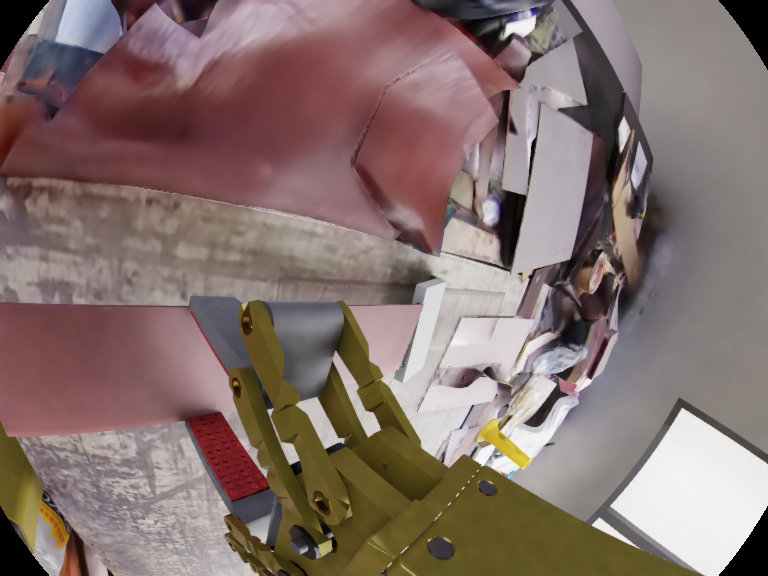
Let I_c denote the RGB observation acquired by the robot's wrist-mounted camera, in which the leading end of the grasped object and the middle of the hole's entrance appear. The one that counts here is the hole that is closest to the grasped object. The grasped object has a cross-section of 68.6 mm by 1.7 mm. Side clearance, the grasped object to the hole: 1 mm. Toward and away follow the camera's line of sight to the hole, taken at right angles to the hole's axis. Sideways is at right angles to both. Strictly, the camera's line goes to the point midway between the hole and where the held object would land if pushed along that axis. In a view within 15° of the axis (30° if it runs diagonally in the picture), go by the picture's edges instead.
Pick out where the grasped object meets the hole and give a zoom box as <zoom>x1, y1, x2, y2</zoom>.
<zoom>100, 146, 530, 576</zoom>
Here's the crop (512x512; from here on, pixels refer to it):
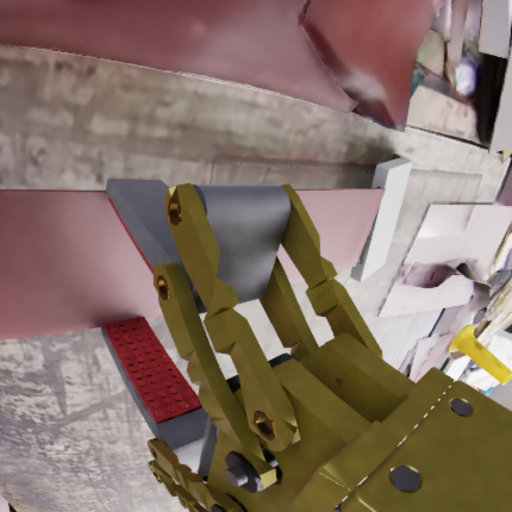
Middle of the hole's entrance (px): (369, 227)
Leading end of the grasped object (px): (370, 228)
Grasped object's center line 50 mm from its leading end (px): (329, 235)
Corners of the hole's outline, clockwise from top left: (377, 186), (381, 187), (361, 264), (358, 262)
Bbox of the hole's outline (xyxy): [358, 186, 381, 264]
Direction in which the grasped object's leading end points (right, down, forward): [0.61, 0.03, 0.79]
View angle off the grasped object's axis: 33.3°
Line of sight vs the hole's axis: 34.9°
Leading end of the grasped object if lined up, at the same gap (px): (364, 230)
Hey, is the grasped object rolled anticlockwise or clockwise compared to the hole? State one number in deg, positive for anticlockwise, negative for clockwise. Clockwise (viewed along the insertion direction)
-3.5
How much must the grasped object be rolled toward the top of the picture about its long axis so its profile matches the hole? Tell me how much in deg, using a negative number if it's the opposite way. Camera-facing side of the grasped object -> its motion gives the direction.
3.5
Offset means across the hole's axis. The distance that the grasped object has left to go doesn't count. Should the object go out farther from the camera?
Yes
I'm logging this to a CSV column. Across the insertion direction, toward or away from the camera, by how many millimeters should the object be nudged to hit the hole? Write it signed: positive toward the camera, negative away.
-5.8
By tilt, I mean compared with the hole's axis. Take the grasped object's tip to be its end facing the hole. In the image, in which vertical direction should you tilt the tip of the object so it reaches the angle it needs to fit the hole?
Up
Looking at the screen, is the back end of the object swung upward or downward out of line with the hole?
upward
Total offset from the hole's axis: 5.9 mm
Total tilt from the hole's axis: 11.0°
